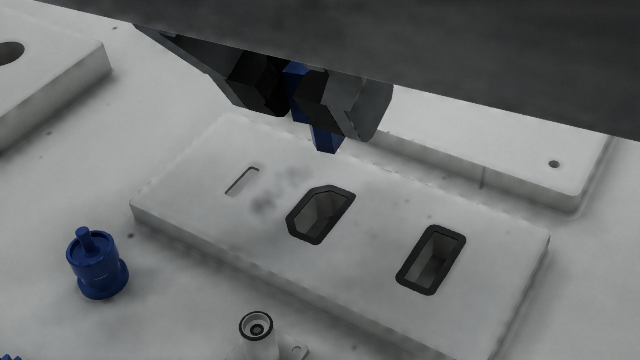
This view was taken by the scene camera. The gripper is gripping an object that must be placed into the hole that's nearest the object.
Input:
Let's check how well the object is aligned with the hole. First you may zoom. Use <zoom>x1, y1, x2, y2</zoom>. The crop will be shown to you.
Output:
<zoom>230, 50, 450, 270</zoom>
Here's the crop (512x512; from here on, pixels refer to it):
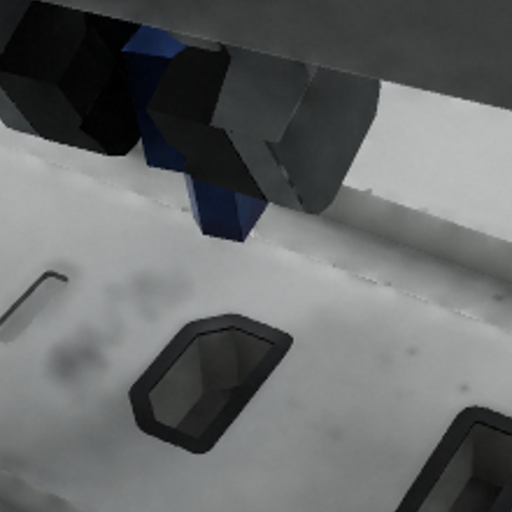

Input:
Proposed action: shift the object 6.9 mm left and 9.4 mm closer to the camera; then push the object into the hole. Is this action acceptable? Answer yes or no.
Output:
No. Tilt the object's rear end 5 deg right, pivoting on its bottom. Then make that move, and push it straight in.

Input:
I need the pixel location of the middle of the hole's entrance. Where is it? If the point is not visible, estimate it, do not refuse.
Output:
(204, 376)

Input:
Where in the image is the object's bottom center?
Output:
(244, 190)

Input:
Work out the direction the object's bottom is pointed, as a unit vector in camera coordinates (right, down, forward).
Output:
[0.15, 0.72, 0.68]

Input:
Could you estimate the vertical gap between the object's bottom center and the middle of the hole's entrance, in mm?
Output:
22.3 mm

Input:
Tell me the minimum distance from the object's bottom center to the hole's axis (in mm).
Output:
11.7 mm
